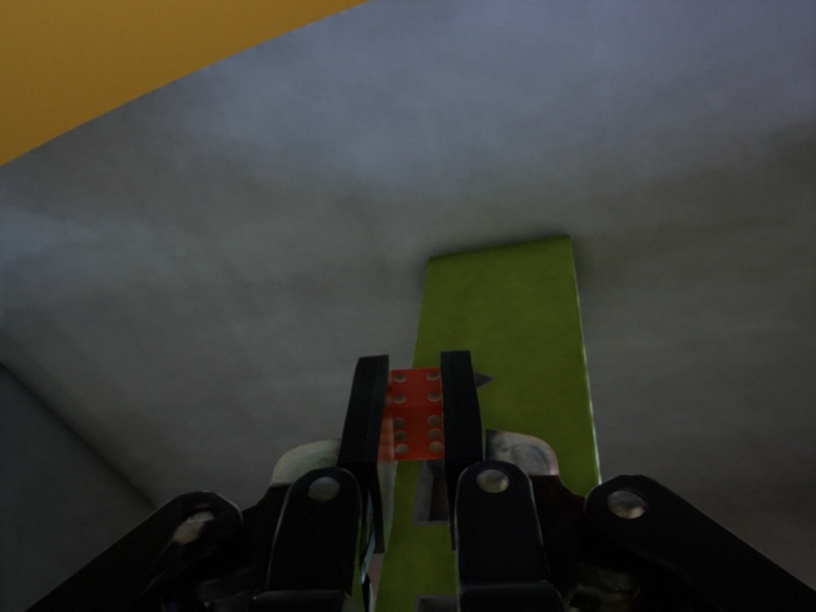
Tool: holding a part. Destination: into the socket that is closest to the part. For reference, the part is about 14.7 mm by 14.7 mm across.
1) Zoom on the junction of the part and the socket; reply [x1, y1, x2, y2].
[320, 350, 550, 580]
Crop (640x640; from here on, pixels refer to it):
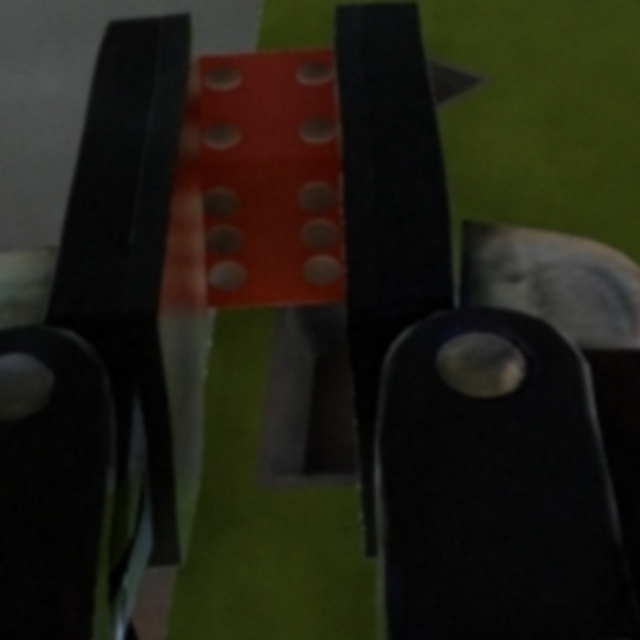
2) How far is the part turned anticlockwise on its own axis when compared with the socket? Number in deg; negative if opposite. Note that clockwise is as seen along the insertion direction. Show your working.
Across its leading end, its midline runs from (187, 250) to (366, 240)
Matched to the socket, that would run from (188, 240) to (366, 250)
So it's rolled about 9° anticlockwise
=> 9
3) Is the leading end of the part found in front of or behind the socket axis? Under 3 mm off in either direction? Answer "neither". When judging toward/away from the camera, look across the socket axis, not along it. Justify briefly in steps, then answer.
Leading end at (276, 245), socket at (376, 378)
Gap along the axis ≈ 15.2 mm
Pushed straight in, it lands at (325, 347)
Its miss has a component of 50.5 px away from the viewer
Scale that way ≈ 9.79 px/mm
Offset = 50.5 / 9.79 = 5.2 mm
=> Behind
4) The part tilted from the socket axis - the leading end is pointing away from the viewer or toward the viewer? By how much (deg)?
Toward, 7°
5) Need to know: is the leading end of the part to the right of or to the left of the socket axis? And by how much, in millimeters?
Left, 2.9 mm
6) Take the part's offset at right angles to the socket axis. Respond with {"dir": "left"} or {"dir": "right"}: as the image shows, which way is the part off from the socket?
{"dir": "left"}
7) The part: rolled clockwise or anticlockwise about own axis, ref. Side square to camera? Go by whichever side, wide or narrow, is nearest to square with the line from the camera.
Clockwise
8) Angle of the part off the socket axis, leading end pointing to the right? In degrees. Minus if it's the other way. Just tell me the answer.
-15
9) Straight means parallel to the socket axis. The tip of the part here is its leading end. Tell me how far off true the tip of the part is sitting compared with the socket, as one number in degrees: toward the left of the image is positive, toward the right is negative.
15°
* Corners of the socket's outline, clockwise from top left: (289, 298), (479, 285), (474, 468), (268, 476)
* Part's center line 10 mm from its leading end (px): (268, 149)
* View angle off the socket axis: 35°
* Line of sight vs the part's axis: 48°
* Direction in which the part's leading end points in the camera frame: [0.07, 0.86, 0.50]
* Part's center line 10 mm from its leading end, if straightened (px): (240, 170)
